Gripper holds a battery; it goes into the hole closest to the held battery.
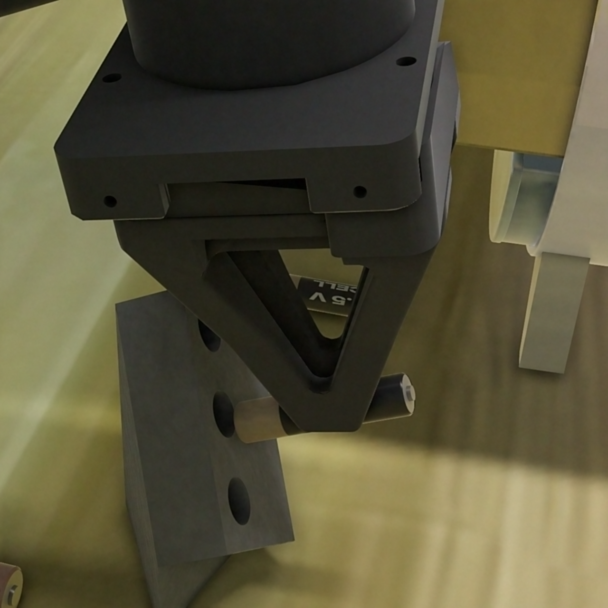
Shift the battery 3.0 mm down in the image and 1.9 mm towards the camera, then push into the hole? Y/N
No. That move goes the wrong way. Tilt the battery's tail end 2 deg up in the image and 2 deg towards the camera, pivoting on its leading end. Shift the battery 3.0 mm up in the image and 1.9 mm towards the camera. Then slide it straight in.
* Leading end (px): (241, 422)
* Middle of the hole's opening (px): (224, 414)
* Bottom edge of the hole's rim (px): (229, 437)
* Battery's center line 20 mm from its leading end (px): (316, 409)
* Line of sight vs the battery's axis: 67 deg
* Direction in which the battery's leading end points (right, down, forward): [-0.93, 0.19, 0.33]
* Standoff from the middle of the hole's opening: 3.2 mm
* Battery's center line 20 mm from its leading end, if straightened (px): (315, 406)
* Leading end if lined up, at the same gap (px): (235, 411)
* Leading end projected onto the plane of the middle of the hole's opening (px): (230, 425)
